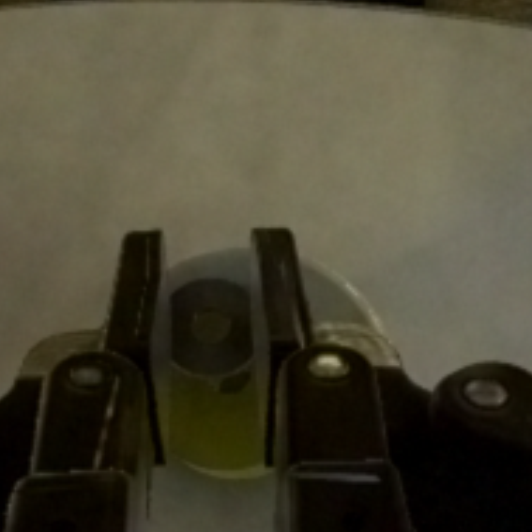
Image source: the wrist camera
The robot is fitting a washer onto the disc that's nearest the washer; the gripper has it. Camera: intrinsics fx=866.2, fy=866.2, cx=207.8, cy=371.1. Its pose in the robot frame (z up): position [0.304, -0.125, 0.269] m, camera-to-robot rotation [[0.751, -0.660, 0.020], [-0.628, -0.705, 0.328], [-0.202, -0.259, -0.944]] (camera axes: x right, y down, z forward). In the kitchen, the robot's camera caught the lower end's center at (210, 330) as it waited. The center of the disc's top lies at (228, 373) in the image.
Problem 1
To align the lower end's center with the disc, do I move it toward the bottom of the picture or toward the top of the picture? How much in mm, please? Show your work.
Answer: Lower end at (210, 330), disc at (228, 373)
Gap along the axis ≈ 7.2 mm
Pushed straight on, it lands at (218, 341)
Its miss has a component of 32.4 px toward the top of the picture
Scale that way ≈ 5.15 px/mm
Offset = 32.4 / 5.15 = 6.3 mm
=> 6.3 mm down

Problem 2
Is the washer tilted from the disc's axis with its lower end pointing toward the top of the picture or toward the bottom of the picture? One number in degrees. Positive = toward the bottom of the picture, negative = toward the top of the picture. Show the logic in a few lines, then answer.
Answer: Lower end at (210, 330)
10 mm back along its center line: (209, 307)
If it were straight, that would be at (198, 312)
The difference has a component of 4.6 px toward the top of the picture
At about 5.59 px/mm, that's 4.6 / 5.59 = 0.8 mm
Its top leans asin(0.8 / 10) = 5° that way, so its lower end points toward the bottom of the picture
=> +5

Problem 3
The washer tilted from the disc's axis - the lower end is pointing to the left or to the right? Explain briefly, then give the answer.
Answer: Lower end at (210, 330)
10 mm back along its center line: (209, 307)
If it were straight, that would be at (198, 312)
The difference has a component of 10.5 px to the right
At about 5.8 px/mm, that's 10.5 / 5.8 = 1.8 mm
Its top leans asin(1.8 / 10) = 10° that way, so its lower end points to the left
=> Left

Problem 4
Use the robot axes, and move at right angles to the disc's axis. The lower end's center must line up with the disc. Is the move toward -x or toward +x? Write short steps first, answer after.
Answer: Move to the right ≈ 2.0 mm, along [0.77, -0.64, 0.00]
Move toward the bottom of the picture ≈ 6.3 mm, along [-0.64, -0.77, 0.00]
x: 2.0 × 0.77 + 6.3 × -0.64 = -2.5 mm
=> -x

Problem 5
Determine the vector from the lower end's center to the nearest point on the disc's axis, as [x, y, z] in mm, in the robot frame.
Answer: [-2.5, -6.1, 0.0]

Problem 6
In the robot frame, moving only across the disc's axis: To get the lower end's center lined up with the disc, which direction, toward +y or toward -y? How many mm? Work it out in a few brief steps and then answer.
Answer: Move to the right ≈ 2.0 mm, along [0.77, -0.64, 0.00]
Move toward the bottom of the picture ≈ 6.3 mm, along [-0.64, -0.77, 0.00]
y: 2.0 × -0.64 + 6.3 × -0.77 = -6.1 mm
=> 6.1 mm -y

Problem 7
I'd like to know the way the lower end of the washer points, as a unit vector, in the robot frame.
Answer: [-0.19, 0.05, -0.98]

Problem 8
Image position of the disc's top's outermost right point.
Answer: (327, 368)

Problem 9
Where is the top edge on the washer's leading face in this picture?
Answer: (210, 282)

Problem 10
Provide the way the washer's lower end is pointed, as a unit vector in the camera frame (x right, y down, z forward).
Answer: [0.02, 0.34, 0.94]

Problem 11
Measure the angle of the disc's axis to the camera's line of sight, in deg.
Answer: 18
